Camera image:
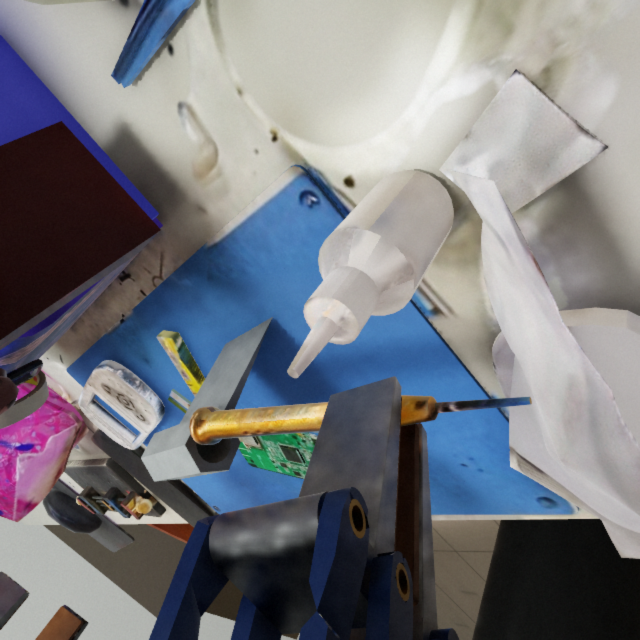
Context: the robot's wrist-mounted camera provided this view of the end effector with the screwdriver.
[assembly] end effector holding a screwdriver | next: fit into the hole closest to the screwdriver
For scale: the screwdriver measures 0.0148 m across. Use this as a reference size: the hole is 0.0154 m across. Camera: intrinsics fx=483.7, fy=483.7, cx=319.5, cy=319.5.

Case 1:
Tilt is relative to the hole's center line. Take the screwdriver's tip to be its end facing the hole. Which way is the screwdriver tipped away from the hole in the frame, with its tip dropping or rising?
rising
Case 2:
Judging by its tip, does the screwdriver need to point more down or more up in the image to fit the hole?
down
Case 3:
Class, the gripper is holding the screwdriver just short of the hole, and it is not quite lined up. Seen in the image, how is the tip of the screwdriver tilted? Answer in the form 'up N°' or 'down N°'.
up 9°
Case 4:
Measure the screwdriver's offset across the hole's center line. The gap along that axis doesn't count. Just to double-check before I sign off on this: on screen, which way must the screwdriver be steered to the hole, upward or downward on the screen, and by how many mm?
Downward, 8 mm
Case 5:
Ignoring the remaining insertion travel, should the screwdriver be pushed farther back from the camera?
Yes.
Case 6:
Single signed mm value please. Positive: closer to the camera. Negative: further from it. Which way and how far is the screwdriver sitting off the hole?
5
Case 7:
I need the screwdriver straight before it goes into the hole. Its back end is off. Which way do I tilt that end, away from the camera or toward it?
Toward the camera.
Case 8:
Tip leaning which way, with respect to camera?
Toward the camera.
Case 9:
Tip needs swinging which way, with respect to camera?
Away from the camera.
